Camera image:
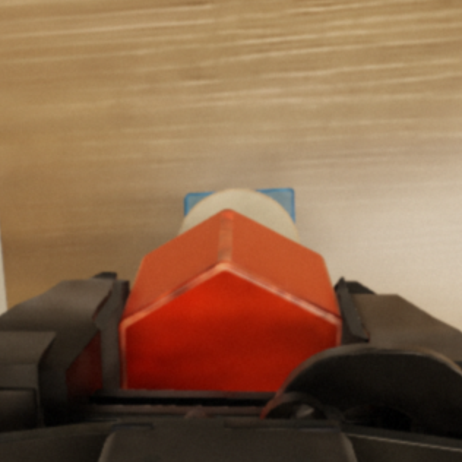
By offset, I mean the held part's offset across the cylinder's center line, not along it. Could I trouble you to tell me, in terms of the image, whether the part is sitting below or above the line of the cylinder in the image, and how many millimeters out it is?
Below, 10.4 mm
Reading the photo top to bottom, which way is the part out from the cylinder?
Toward the bottom
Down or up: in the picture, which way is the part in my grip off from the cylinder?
down
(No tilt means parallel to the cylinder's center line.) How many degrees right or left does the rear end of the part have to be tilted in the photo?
2° left.
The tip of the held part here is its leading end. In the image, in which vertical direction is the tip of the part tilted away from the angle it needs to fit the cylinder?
Up
